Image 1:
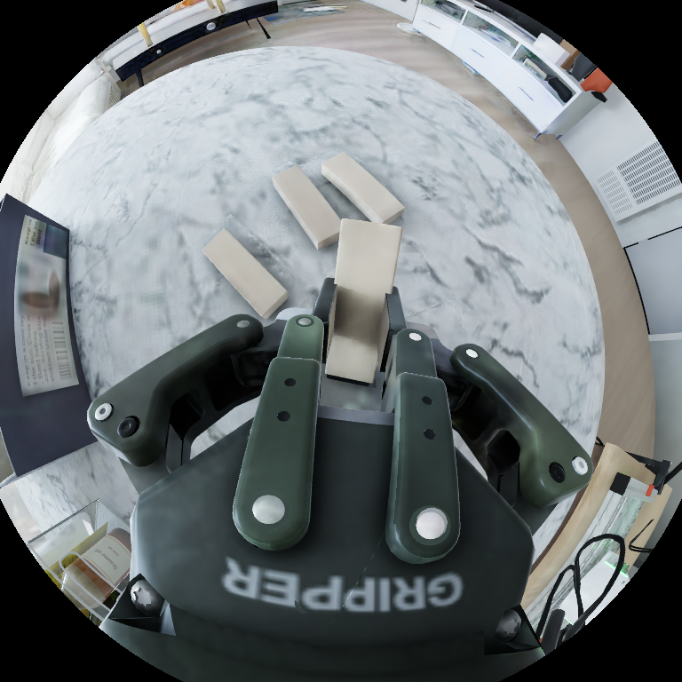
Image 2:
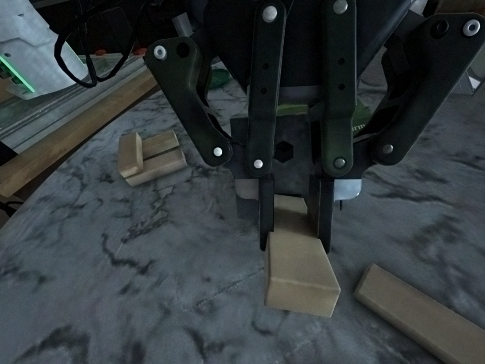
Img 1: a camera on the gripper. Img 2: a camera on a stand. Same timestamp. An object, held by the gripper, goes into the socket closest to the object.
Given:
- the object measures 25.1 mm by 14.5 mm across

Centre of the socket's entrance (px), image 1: (351, 374)
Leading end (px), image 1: (351, 371)
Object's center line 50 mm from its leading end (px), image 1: (365, 278)
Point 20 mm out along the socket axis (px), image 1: (361, 342)
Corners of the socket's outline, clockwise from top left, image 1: (328, 361), (374, 371), (376, 388), (326, 378)
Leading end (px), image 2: (283, 204)
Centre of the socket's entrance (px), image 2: (282, 203)
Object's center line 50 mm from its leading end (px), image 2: (292, 251)
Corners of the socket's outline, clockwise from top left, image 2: (264, 192), (301, 194), (301, 213), (265, 211)
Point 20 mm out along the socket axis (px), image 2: (281, 216)
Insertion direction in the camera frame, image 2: [0.22, -0.33, 0.92]
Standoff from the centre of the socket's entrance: 2 mm
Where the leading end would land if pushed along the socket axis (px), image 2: (283, 203)
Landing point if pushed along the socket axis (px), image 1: (350, 374)
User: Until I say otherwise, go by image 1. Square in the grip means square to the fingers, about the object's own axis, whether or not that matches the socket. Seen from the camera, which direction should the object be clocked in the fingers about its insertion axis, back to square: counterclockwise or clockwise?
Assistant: counterclockwise
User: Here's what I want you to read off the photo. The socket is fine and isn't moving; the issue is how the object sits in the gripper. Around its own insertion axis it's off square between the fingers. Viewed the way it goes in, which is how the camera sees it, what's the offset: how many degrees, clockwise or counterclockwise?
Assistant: 8 degrees clockwise
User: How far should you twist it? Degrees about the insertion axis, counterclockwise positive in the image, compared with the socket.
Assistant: +9
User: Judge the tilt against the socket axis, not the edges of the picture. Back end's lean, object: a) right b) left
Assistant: b
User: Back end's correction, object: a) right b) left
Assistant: a
